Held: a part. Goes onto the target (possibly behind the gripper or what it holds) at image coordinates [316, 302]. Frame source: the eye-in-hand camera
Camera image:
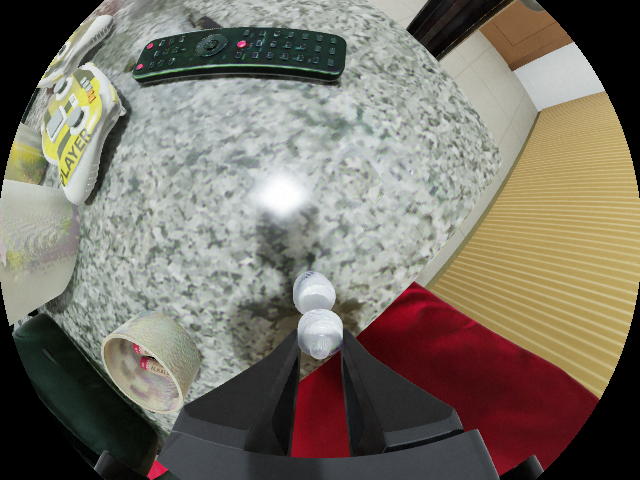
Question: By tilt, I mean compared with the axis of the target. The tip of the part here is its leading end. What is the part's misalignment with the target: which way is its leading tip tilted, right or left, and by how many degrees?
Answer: Right, 12 degrees

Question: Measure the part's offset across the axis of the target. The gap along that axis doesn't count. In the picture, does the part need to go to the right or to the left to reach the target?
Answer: It needs to go to the right.

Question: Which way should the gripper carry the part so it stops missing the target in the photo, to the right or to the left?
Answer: It should carry it to the right.

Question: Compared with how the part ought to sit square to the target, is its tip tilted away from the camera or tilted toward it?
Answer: Toward it

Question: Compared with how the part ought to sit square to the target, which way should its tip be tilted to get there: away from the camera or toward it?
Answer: Away from the camera
